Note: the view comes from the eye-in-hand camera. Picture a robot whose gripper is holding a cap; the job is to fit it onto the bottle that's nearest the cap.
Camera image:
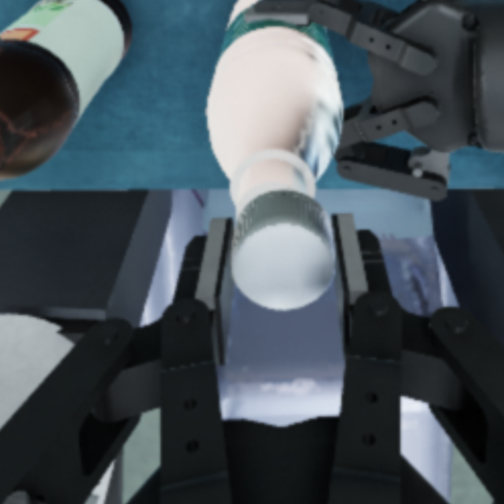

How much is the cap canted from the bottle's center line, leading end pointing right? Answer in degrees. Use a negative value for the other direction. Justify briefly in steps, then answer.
Leading end at (283, 232)
10 mm back along its center line: (283, 251)
If it were straight, that would be at (283, 252)
The difference has a component of 0.1 px left
At about 3.14 px/mm, that's 0.1 / 3.14 = 0.0 mm
Its rear end leans asin(0.0 / 10) = 0° that way
Final answer: 0
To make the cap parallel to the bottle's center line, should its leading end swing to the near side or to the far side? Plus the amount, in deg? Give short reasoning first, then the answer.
If it were straight, the cap would be seen about 36° from end-on
It's seen about 35° from end-on
Its rear end leans 36 - 35 = 1° to the near side, so its leading end points to the far side
Final answer: near side, 1°
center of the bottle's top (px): (272, 213)
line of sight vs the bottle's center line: 35°
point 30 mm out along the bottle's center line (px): (270, 274)
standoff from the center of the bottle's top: 10.6 mm
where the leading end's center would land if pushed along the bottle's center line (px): (283, 212)
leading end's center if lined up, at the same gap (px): (271, 233)
